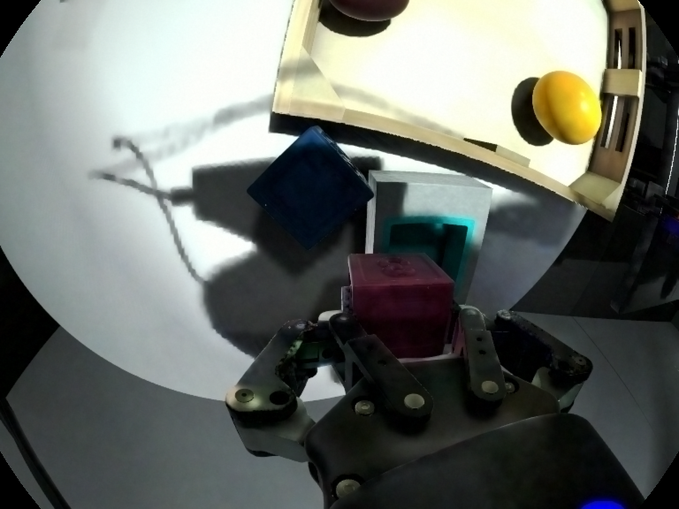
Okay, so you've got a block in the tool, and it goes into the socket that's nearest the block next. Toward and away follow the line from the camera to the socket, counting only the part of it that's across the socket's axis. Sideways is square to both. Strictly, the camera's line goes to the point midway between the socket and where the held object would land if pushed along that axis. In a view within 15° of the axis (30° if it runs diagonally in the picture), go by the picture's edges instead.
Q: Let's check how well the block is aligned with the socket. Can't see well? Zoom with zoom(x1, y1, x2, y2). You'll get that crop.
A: zoom(270, 180, 590, 500)
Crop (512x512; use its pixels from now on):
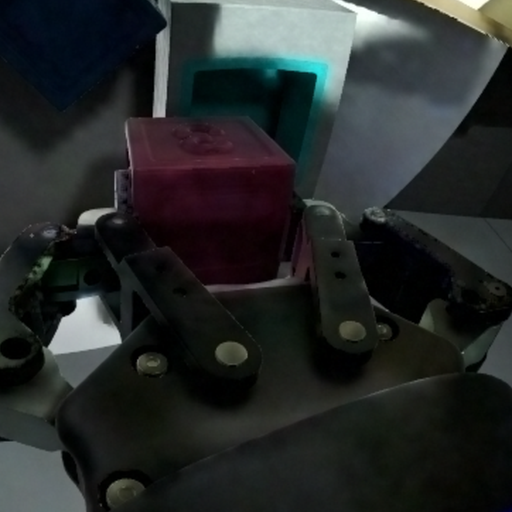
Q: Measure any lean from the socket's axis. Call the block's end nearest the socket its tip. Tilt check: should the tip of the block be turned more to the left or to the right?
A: right
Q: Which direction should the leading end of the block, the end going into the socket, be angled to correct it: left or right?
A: right
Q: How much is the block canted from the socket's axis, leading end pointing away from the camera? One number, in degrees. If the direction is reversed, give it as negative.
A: 9.9
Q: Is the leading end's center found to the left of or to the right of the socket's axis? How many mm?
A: Left, 34 mm
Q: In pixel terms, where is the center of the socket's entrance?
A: x=250, y=129
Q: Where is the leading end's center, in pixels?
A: x=186, y=173
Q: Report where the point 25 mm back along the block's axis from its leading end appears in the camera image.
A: x=197, y=200
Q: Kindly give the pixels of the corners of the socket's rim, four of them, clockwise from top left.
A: x=194, y=67, x=318, y=70, x=293, y=180, x=182, y=184
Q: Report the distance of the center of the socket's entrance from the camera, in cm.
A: 19.7 cm
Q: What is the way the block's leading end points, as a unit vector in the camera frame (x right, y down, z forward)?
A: [-0.01, -0.29, 0.96]
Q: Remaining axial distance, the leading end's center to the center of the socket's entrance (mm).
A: 10 mm
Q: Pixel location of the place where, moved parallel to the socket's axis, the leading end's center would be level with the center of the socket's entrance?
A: x=182, y=161
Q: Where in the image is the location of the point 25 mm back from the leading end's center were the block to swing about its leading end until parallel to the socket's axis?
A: x=196, y=210
